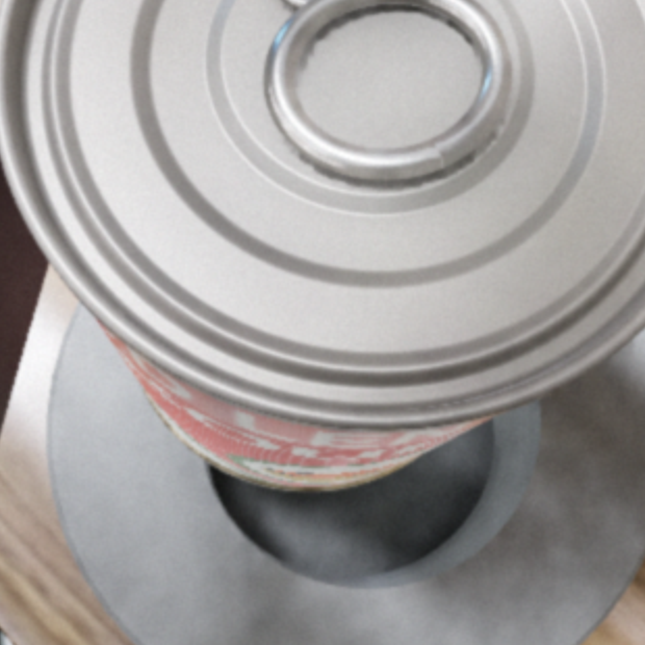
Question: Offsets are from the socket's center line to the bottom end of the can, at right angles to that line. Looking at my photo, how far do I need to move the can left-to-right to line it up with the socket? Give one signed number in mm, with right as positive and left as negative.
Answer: +13.4 mm
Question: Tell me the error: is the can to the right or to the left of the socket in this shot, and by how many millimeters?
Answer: To the left, 13.4 millimeters
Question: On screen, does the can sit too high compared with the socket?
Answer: Yes
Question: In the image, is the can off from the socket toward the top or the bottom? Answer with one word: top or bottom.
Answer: top
